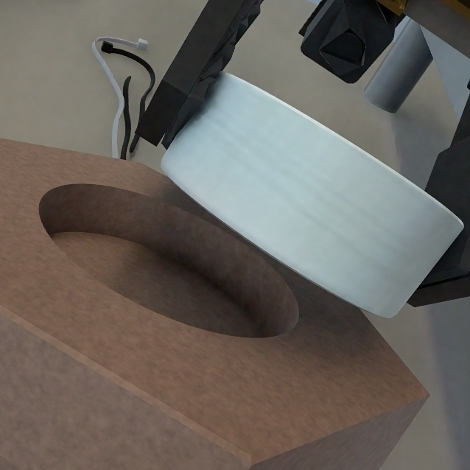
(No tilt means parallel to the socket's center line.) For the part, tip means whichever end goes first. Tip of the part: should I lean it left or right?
Right.

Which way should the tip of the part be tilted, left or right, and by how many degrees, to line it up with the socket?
Right, 7 degrees

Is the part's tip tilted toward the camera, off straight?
Yes.

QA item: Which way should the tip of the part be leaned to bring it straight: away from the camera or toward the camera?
The tip should be leaned 9° away from the camera.

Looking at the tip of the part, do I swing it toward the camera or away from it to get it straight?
Away

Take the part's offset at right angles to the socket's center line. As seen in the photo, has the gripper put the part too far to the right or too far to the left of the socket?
It has put it too far to the right.

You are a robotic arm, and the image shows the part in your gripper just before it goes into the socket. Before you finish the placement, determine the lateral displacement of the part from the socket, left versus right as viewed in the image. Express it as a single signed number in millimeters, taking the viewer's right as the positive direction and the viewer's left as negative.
+21 mm
